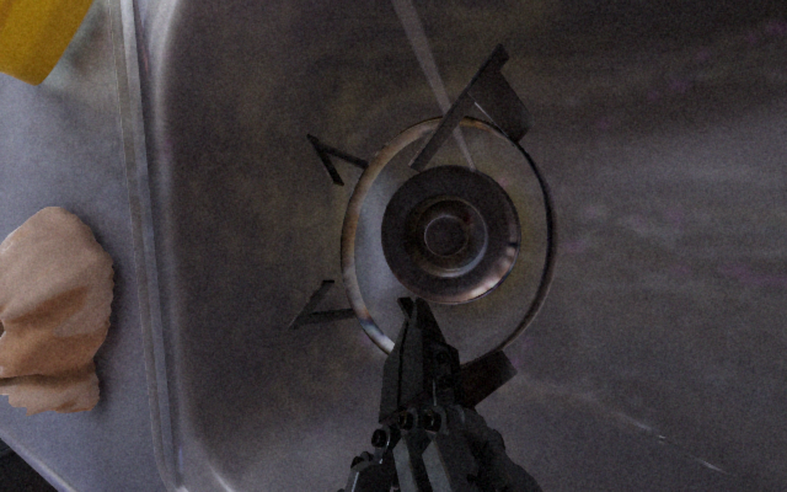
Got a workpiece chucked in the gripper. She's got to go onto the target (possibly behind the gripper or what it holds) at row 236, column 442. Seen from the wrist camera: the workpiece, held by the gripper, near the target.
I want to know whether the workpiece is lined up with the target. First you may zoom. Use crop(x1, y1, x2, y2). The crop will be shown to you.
crop(270, 40, 680, 450)
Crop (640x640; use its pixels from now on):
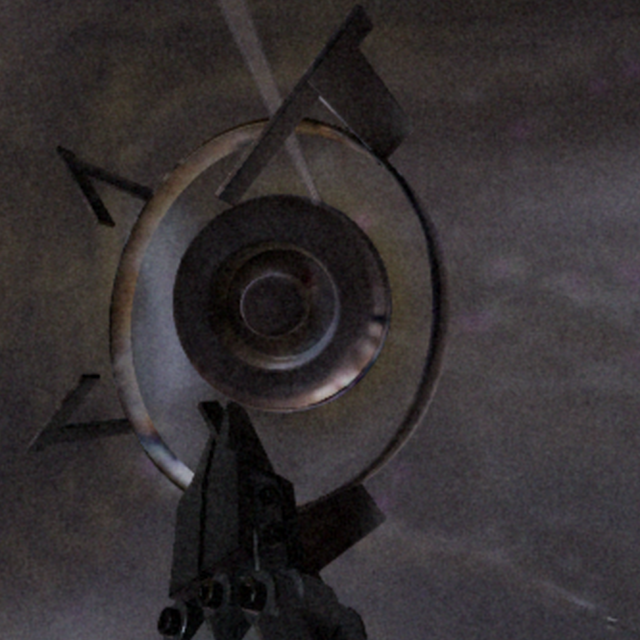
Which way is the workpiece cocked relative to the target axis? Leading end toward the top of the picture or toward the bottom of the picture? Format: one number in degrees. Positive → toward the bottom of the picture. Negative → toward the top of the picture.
9.8
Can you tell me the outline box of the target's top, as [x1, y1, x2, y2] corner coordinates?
[190, 218, 361, 390]
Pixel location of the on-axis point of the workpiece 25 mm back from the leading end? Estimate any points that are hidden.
(210, 309)
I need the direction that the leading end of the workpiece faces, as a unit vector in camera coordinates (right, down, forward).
[0.68, 0.09, 0.73]
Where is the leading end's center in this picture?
(242, 315)
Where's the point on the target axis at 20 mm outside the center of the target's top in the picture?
(262, 309)
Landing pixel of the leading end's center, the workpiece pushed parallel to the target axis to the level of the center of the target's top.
(269, 305)
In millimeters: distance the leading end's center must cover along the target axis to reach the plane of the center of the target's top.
Hard to tell from nearly end-on: probably 41 to 70 mm. A side view would help.
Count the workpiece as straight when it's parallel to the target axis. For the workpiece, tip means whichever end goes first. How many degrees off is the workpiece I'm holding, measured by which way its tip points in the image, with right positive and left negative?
20.7°
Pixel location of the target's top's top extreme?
(271, 218)
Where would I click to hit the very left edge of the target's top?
(189, 303)
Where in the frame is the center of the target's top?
(269, 306)
